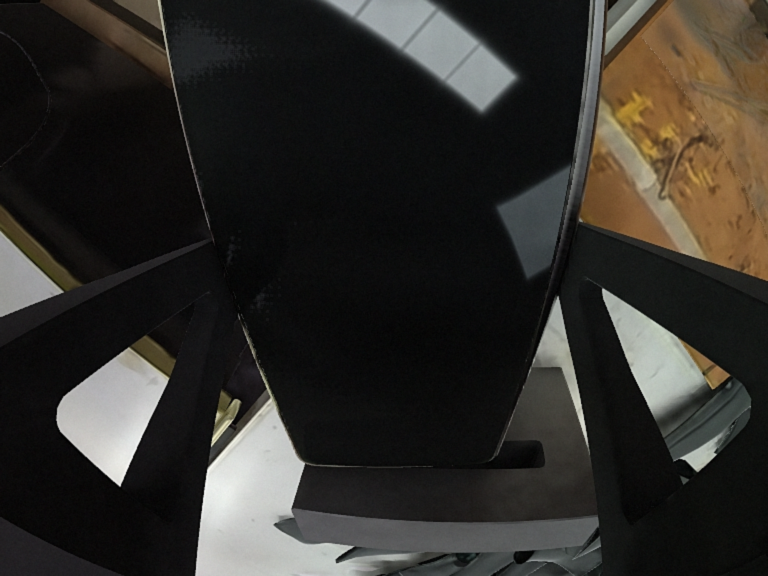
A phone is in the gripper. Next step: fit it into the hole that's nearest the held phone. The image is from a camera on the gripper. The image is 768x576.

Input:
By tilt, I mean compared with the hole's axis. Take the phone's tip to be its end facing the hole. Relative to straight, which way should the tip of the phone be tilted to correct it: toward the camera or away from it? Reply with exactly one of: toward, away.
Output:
toward
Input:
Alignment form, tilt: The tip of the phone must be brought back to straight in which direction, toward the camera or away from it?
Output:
The tip must be brought back 9° toward the camera.
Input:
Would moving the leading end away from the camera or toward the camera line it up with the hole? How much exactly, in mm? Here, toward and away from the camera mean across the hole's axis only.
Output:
Away, 2 mm
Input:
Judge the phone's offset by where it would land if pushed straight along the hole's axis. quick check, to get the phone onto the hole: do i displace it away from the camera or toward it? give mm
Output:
away from the camera, 2 mm
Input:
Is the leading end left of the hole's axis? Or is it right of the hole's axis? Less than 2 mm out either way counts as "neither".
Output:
Left
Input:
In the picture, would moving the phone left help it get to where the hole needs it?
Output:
No
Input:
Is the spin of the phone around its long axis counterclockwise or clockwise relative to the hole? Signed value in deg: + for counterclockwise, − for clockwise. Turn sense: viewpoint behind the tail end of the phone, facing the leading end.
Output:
5
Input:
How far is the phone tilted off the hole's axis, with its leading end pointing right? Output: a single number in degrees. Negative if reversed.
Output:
-1
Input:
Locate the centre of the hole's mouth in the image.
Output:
(448, 454)
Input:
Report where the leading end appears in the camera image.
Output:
(398, 455)
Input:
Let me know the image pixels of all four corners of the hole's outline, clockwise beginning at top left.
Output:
(353, 435), (541, 439), (546, 467), (347, 462)
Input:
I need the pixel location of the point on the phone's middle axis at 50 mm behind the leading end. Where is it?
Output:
(396, 376)
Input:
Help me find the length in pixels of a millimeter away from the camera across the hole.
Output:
2.0
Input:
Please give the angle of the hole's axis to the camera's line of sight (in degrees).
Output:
36°
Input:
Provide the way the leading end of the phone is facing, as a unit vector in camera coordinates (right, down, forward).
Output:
[0.04, 0.78, 0.63]
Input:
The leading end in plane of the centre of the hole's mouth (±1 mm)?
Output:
Yes
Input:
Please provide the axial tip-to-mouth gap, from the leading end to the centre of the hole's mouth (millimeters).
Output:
1 mm
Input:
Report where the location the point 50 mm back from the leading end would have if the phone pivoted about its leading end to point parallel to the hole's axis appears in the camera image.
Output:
(396, 357)
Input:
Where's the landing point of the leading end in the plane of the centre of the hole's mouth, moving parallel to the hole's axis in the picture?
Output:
(398, 456)
